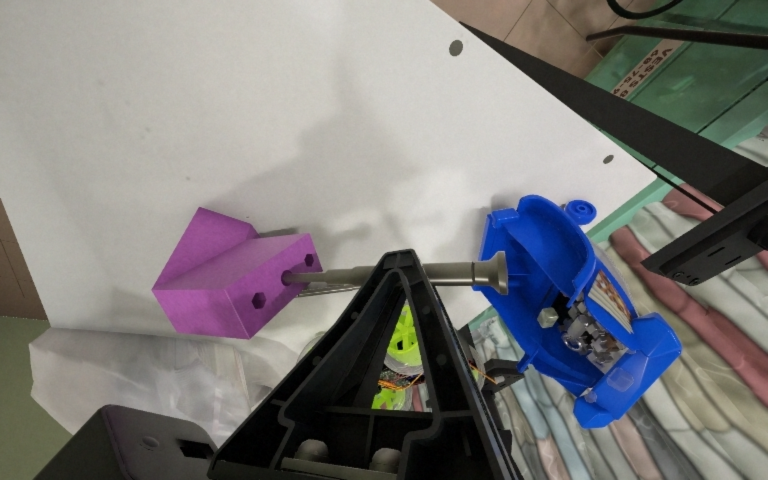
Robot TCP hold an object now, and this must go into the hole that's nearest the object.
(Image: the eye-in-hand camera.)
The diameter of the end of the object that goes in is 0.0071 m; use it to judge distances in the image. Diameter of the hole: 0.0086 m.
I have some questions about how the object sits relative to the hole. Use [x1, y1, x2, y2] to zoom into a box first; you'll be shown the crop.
[240, 230, 340, 330]
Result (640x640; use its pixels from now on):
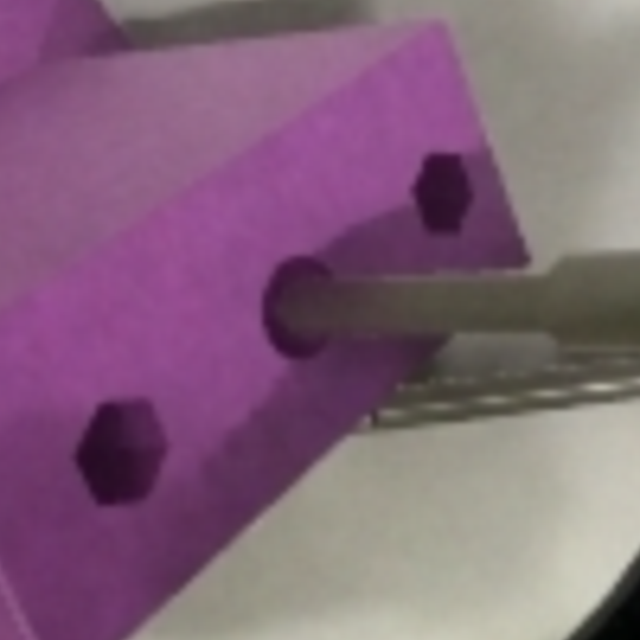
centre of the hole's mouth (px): [301, 307]
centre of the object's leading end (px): [273, 308]
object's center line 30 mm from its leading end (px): [582, 300]
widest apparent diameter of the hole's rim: 106 px
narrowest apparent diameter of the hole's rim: 77 px
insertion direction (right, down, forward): [-0.90, 0.08, 0.42]
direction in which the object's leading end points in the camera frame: [-0.90, 0.08, 0.43]
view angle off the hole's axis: 46°
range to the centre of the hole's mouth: 15.8 cm
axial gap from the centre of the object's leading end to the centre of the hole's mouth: 2 mm
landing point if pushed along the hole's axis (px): [256, 308]
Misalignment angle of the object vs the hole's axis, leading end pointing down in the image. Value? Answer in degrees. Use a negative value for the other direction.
0
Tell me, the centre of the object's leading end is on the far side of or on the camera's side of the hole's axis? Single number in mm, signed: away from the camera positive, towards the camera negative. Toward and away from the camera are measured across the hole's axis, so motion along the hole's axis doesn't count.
-5
